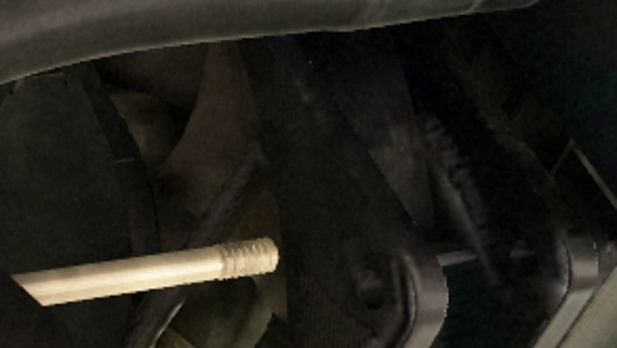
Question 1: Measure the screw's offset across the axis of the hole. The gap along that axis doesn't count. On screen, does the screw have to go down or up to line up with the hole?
Down
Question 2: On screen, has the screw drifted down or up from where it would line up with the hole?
Up
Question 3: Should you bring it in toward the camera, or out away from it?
Out away from it
